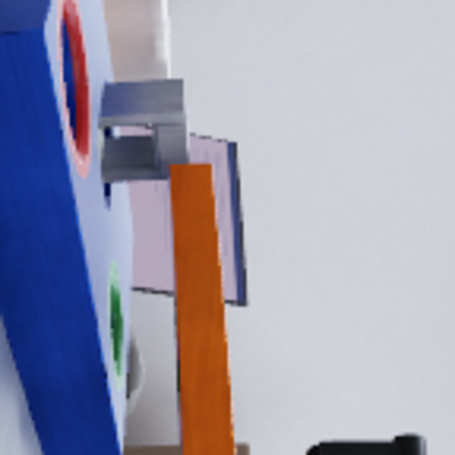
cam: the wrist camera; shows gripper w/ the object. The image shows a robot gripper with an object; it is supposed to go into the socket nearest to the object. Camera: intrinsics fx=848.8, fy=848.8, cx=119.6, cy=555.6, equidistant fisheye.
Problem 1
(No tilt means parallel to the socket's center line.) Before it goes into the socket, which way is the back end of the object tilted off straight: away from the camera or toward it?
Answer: The back end is tilted 18° away from the camera.

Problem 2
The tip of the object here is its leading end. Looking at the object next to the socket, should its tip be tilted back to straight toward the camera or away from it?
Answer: Its tip should be tilted back away from the camera.

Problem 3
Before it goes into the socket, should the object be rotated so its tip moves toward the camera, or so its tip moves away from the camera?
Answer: It should be rotated so its tip moves away from the camera.

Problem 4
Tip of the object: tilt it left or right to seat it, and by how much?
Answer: Right by 3°

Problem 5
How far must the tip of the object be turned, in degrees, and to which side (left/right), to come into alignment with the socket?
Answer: 3 degrees, right

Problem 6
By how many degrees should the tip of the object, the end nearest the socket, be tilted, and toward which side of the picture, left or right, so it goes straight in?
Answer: 3° to the right

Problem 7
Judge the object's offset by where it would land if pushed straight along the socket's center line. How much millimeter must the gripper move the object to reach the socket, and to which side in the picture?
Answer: 12.3 mm to the left

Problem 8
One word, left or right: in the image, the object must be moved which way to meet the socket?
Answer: left

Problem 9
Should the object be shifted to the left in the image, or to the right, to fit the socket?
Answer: It should be shifted to the left.
